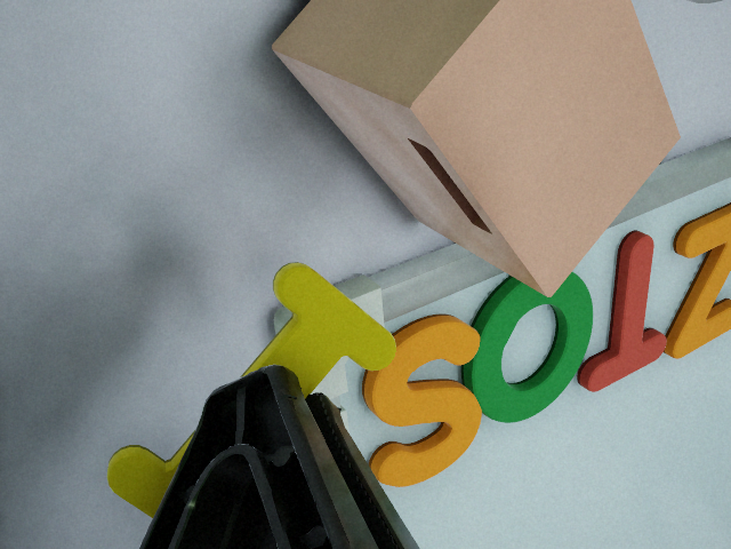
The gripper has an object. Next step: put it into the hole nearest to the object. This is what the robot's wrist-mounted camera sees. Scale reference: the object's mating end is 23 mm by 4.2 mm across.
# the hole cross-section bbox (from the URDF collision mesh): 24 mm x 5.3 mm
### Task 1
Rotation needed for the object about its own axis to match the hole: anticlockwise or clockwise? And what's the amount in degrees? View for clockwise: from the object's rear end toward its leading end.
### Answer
27° clockwise
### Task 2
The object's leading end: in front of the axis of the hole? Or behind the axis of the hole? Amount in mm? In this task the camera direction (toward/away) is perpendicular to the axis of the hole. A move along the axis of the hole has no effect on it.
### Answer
0.1 mm behind
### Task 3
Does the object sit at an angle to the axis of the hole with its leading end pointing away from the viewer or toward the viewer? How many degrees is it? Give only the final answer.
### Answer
0°
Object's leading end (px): (352, 300)
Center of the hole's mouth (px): (452, 189)
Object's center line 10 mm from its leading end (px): (310, 349)
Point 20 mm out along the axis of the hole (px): (371, 285)
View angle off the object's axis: 88°
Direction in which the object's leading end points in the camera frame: [0.64, -0.76, 0.07]
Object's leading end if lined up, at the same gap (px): (356, 303)
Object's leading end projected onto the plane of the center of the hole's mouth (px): (448, 185)
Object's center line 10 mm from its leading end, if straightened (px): (311, 349)
